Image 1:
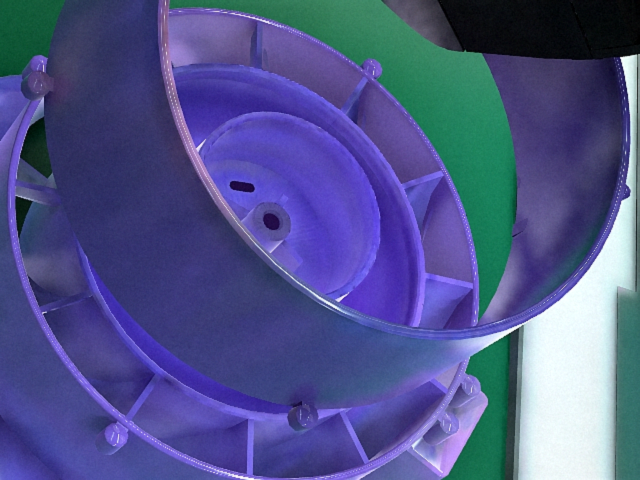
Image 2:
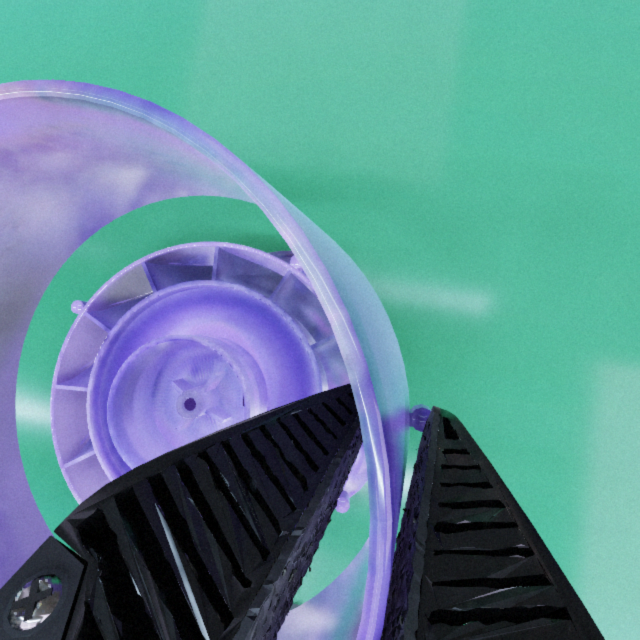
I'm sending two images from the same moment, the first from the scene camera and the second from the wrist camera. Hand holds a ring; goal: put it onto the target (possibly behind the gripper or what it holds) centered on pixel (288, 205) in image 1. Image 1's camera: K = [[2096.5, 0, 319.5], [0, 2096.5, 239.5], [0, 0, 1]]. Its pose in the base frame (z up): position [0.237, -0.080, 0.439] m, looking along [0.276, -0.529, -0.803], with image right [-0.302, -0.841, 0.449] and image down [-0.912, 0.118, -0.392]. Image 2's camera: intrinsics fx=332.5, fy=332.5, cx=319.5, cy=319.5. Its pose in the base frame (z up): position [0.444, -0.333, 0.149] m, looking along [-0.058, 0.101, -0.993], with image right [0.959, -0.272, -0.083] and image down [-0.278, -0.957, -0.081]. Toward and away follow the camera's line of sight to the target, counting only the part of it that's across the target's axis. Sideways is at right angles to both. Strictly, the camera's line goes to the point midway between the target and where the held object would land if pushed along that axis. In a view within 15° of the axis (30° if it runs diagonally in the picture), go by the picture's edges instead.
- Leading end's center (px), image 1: (298, 141)
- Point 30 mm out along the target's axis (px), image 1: (347, 151)
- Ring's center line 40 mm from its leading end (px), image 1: (387, 83)
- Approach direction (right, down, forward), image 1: [-0.45, 0.39, 0.80]
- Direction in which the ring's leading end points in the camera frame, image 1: [-0.49, 0.27, 0.83]
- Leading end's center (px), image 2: (183, 405)
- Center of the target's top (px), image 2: (176, 409)
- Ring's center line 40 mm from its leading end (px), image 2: (42, 454)
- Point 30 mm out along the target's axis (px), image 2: (113, 431)
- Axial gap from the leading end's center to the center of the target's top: 14 mm
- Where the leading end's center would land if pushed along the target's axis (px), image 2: (204, 397)
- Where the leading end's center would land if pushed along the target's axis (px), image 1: (271, 167)
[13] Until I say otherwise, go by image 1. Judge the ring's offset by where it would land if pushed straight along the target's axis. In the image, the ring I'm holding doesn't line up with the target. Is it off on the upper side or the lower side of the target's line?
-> upper
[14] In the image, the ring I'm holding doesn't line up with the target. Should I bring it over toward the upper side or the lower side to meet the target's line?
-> lower
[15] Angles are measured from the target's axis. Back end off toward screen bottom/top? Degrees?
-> Toward screen bottom, 7°
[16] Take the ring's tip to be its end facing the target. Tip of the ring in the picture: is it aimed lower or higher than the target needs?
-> higher
